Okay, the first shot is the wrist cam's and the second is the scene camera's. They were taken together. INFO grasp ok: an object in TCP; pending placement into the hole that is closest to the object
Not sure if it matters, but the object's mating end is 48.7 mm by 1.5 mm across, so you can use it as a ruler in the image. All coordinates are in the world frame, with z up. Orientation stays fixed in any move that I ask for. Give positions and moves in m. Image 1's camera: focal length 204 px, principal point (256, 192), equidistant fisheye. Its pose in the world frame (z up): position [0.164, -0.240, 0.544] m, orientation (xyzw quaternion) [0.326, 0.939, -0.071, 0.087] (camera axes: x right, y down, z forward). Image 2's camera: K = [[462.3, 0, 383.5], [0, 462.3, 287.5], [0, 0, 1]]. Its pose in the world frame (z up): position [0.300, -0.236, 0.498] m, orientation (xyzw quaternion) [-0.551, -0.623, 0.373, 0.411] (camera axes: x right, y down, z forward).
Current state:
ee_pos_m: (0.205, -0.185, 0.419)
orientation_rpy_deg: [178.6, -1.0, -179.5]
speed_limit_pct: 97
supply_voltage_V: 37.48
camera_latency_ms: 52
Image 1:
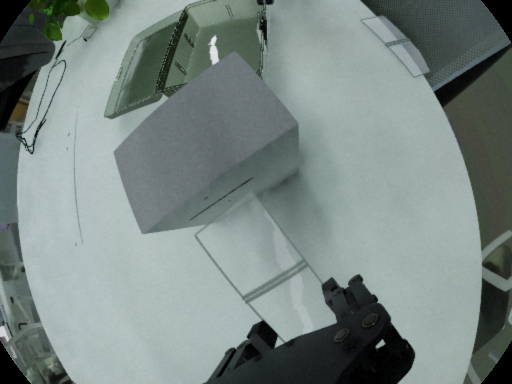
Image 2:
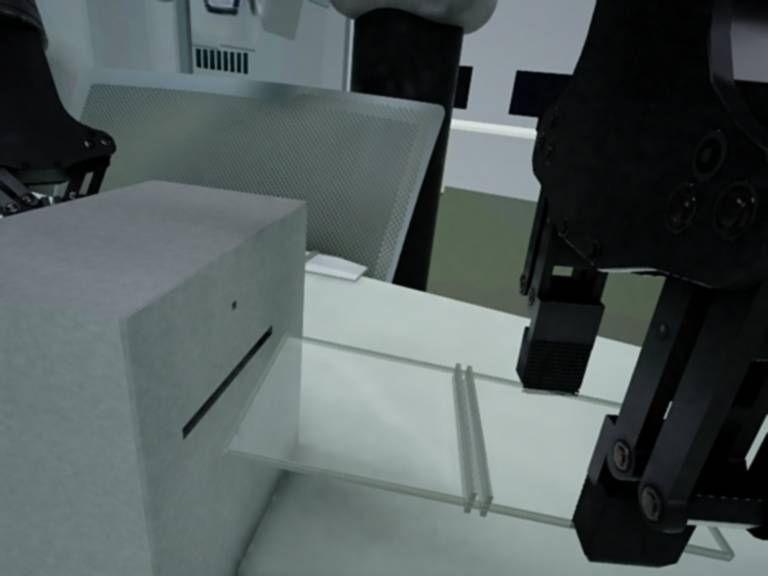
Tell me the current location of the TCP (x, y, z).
(0.205, -0.185, 0.419)
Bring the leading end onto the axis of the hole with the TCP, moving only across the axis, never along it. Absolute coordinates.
(0.201, -0.185, 0.418)
